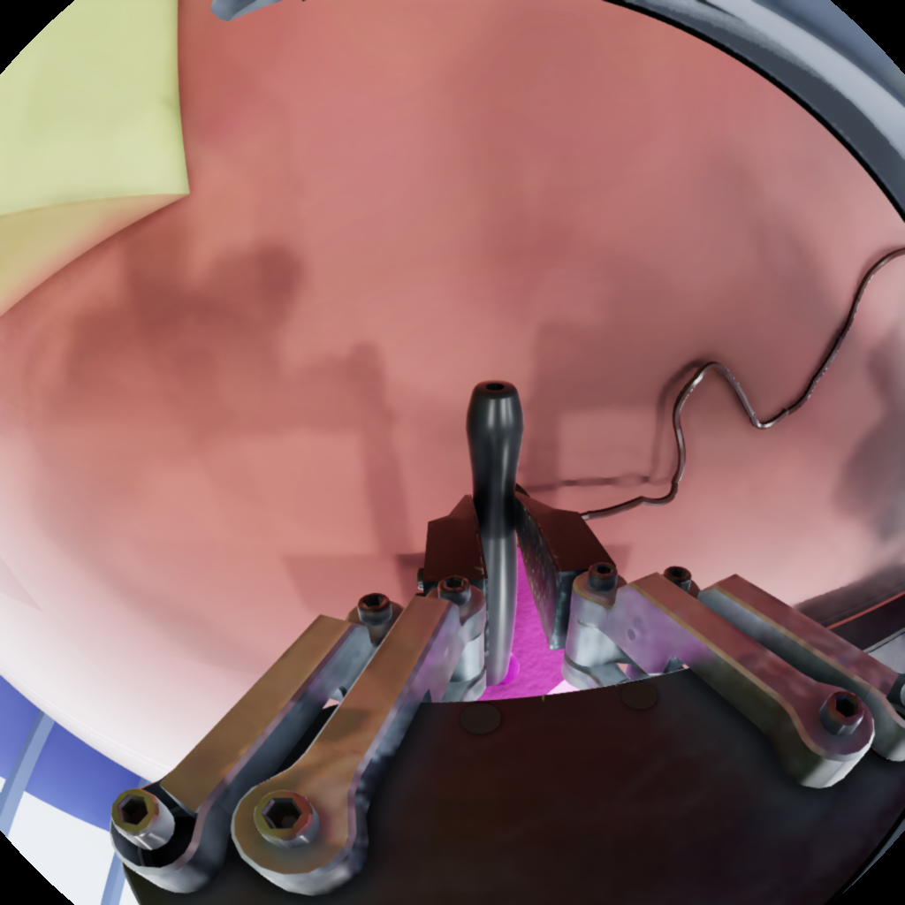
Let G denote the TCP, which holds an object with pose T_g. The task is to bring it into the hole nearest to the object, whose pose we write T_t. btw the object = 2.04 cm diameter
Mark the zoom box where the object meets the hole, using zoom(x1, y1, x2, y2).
zoom(430, 560, 590, 720)
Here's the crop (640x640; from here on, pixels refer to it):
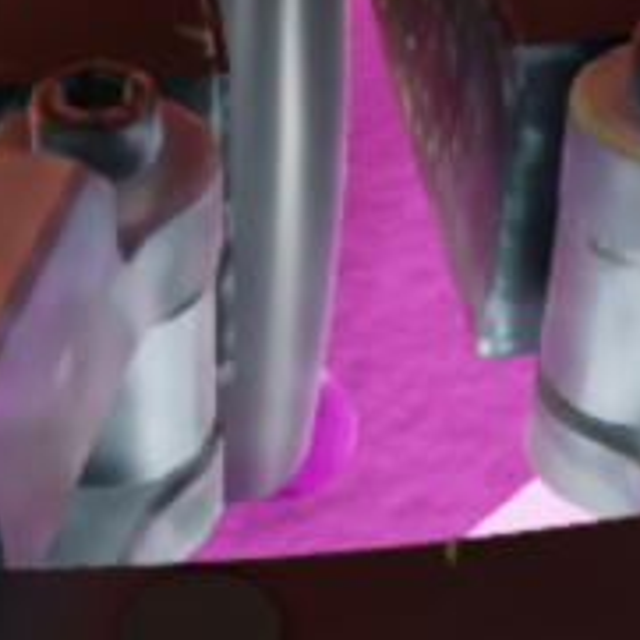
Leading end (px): (228, 438)
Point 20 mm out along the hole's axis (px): (275, 345)
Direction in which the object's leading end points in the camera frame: [0.05, 0.85, 0.52]
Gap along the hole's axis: 3 mm
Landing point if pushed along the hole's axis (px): (228, 450)
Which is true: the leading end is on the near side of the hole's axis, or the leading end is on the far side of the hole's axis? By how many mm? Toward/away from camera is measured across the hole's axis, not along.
Near side, 4 mm
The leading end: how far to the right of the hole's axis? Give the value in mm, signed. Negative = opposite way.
-5
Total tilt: 1°
